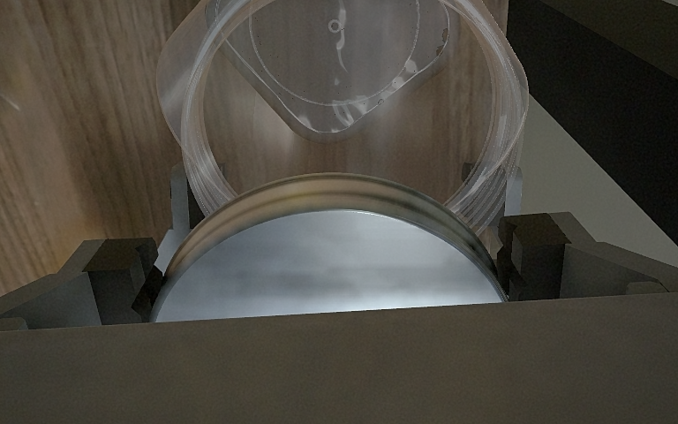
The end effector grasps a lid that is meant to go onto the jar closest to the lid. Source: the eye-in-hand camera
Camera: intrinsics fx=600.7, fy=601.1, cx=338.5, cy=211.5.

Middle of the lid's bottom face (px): [332, 332]
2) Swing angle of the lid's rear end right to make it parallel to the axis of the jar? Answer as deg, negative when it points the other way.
1
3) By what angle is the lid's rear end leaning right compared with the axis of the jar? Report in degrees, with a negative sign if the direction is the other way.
-1
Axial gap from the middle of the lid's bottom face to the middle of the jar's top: 10.6 mm
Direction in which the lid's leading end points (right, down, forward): [-0.02, -0.43, 0.90]
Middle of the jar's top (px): [353, 154]
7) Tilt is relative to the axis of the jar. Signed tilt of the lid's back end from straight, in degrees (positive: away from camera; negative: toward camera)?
-4°
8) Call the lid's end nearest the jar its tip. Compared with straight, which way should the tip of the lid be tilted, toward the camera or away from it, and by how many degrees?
Toward the camera, 4°
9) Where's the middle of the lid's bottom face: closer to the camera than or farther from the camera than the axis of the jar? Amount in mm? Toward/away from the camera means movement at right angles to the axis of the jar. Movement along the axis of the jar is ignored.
41.8 mm farther
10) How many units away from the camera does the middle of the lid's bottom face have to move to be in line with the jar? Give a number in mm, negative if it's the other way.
-41.8
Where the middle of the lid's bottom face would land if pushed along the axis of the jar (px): [330, 305]
